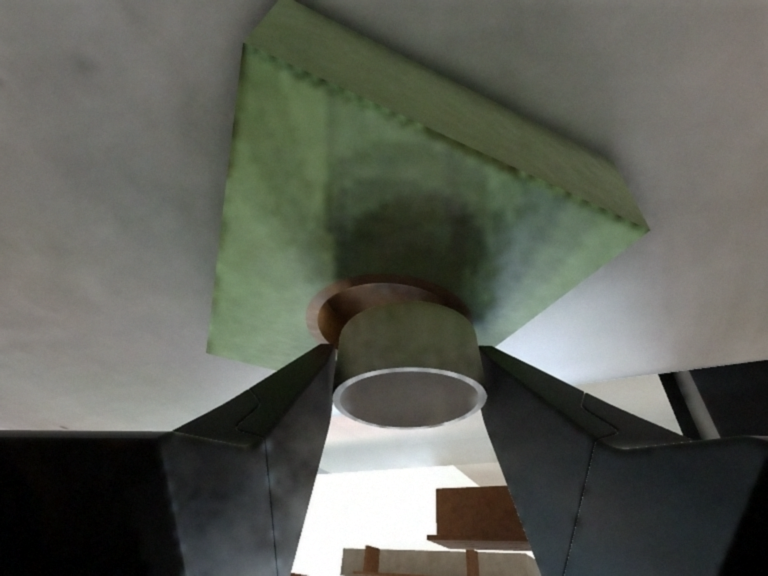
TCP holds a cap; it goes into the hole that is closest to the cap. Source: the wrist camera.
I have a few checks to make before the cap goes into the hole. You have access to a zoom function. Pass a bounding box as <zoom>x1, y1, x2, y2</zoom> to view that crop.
<zoom>230, 230, 540, 540</zoom>
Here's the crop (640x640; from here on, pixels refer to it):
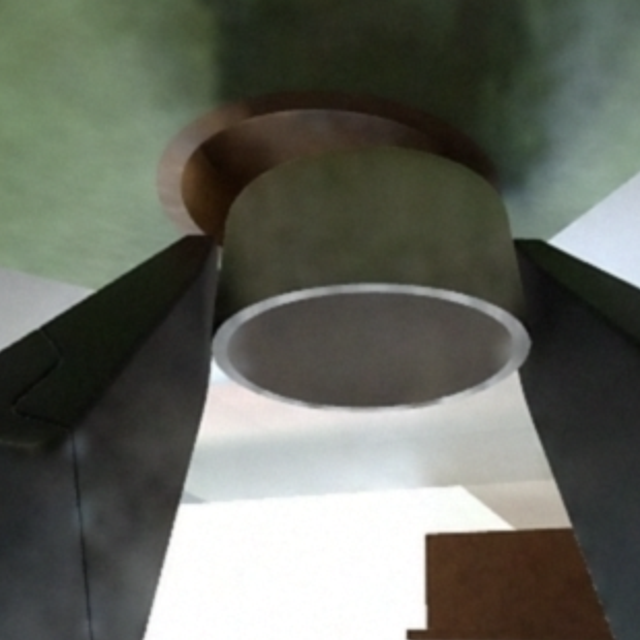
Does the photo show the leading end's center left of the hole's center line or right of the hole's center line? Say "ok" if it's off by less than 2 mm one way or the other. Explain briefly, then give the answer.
Leading end at (366, 221), hole at (328, 207)
Gap along the axis ≈ 2.0 mm
Pushed straight in, it lands at (366, 209)
Its miss has a component of 38.9 px right
Scale that way ≈ 7.21 px/mm
Offset = 38.9 / 7.21 = 5.4 mm
Final answer: Right
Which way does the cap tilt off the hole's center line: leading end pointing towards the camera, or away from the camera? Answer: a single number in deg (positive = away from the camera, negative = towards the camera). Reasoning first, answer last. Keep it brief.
Leading end at (366, 221)
10 mm back along its center line: (367, 287)
If it were straight, that would be at (363, 287)
The difference has a component of 0.7 px away from the camera
At about 3.69 px/mm, that's 0.7 / 3.69 = 0.2 mm
Its tail end leans asin(0.2 / 10) = 1° that way, so its leading end points towards the camera
Final answer: -1
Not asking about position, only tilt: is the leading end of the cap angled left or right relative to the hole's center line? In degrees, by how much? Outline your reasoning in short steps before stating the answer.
Leading end at (366, 221)
10 mm back along its center line: (367, 287)
If it were straight, that would be at (363, 287)
The difference has a component of 4.5 px right
At about 7.76 px/mm, that's 4.5 / 7.76 = 0.6 mm
Its tail end leans asin(0.6 / 10) = 3° that way, so its leading end points left
Final answer: Left, 3°
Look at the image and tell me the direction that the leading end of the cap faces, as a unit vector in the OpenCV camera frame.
[0.02, -0.78, 0.62]
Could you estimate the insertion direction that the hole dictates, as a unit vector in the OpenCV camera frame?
[0.08, -0.77, 0.63]
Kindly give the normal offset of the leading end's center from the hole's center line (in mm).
5.4 mm
